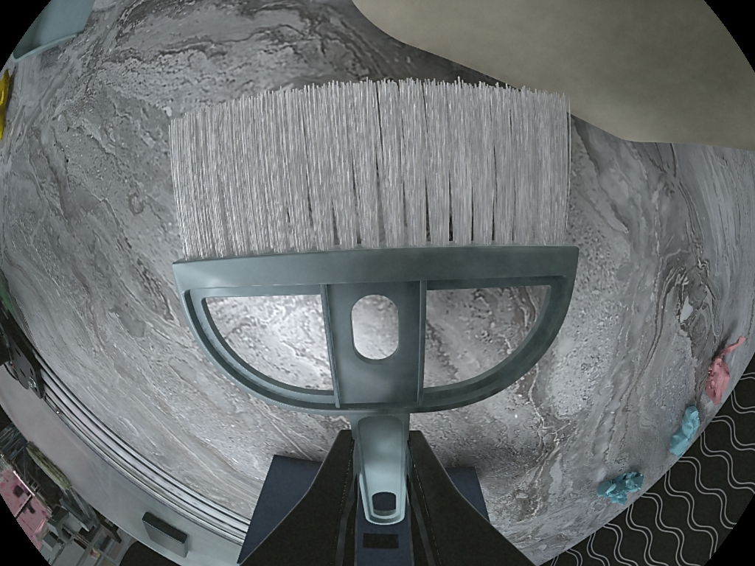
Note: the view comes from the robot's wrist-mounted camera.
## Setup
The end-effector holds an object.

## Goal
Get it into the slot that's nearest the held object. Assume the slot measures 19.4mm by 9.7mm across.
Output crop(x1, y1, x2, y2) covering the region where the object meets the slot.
crop(320, 406, 480, 566)
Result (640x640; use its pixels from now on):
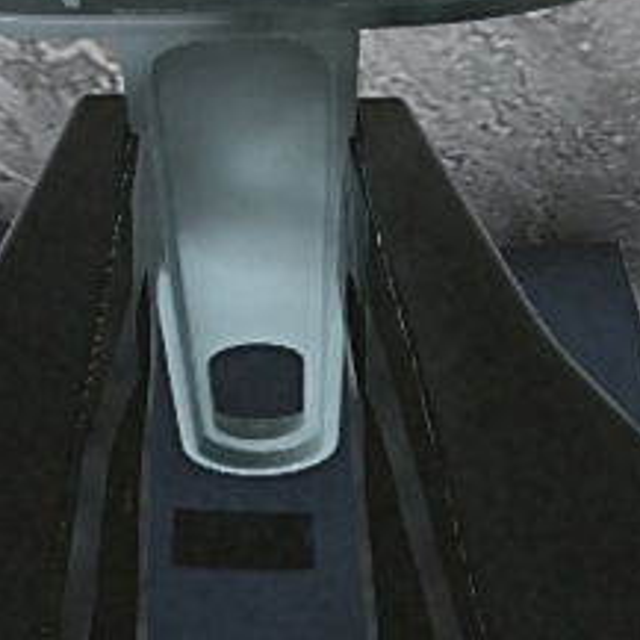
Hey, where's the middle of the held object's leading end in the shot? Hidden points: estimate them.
[262, 450]
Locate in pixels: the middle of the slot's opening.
[243, 540]
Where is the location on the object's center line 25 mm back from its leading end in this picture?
[253, 352]
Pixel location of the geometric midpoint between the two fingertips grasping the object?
[247, 163]
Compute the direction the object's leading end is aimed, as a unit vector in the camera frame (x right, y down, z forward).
[0.05, 0.94, 0.33]
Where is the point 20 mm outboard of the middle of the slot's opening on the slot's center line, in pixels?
[256, 484]
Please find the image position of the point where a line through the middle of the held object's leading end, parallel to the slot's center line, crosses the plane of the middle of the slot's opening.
[239, 551]
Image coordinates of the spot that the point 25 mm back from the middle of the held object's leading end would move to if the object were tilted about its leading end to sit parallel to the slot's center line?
[285, 346]
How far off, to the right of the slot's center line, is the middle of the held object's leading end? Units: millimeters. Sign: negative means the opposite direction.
-0.2
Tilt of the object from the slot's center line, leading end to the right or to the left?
Right
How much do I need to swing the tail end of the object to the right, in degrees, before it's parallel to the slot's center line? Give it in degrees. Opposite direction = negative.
+7
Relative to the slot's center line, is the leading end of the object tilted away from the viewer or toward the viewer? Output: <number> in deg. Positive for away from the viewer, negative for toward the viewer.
+3
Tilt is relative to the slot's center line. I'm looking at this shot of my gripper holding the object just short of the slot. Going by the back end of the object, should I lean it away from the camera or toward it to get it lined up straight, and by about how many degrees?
Away from the camera, 3°
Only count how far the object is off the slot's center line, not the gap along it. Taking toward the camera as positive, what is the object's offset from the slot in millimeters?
1.9 mm
